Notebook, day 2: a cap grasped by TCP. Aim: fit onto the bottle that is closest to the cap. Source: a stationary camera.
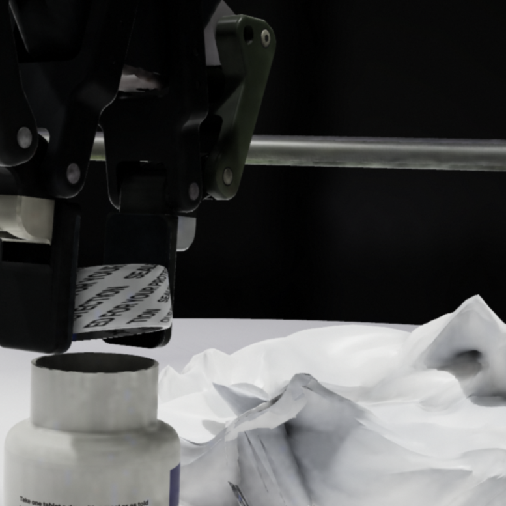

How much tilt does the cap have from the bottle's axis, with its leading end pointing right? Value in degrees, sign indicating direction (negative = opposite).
+7

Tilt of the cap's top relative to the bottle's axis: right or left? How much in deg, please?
7 deg left

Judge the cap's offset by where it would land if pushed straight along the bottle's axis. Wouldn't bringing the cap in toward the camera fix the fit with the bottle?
Yes

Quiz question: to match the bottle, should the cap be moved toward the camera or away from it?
Toward it

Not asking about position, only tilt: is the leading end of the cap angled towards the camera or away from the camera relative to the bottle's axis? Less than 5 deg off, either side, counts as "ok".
Towards

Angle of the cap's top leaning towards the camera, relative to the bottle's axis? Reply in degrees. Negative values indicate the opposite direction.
-12

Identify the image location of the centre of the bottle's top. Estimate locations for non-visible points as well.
(95, 362)

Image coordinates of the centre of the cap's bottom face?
(99, 334)

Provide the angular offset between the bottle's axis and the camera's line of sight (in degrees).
81

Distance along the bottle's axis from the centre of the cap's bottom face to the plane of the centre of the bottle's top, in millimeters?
7 mm

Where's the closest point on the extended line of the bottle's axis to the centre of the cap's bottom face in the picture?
(95, 337)

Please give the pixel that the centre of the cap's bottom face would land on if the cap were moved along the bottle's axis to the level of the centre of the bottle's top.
(99, 359)

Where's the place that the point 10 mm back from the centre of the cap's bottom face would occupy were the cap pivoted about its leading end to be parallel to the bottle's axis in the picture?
(100, 297)
